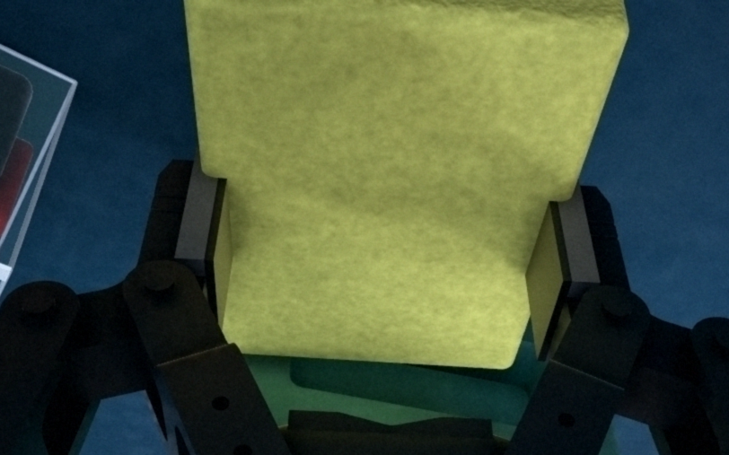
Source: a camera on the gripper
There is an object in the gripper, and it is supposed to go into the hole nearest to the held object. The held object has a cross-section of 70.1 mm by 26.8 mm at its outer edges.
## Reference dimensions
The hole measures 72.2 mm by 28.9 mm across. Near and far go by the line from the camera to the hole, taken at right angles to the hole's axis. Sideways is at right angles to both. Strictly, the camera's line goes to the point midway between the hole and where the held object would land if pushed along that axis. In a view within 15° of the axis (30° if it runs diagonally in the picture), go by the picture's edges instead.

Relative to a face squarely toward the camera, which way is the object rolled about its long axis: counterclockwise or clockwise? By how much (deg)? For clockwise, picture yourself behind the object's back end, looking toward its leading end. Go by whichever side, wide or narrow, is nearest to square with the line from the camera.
counterclockwise, 3.8 deg
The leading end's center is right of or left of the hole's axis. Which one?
left
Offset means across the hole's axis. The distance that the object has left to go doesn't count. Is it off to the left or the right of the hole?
left
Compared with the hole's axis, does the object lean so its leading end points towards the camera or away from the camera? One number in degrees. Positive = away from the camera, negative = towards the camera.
8.1
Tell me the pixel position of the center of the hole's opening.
(431, 364)
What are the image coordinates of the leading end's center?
(368, 320)
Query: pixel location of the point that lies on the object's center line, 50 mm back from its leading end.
(385, 174)
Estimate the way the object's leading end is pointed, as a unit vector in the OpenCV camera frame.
[-0.08, 0.56, 0.82]
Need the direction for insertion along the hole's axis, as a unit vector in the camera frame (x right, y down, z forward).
[-0.28, 0.59, 0.75]
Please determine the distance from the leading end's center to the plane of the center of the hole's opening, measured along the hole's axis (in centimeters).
0.8 cm
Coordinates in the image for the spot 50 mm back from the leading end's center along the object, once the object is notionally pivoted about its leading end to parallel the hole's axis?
(435, 169)
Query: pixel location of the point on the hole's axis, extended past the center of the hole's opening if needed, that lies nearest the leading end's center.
(442, 345)
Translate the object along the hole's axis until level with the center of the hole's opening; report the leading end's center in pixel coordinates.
(359, 341)
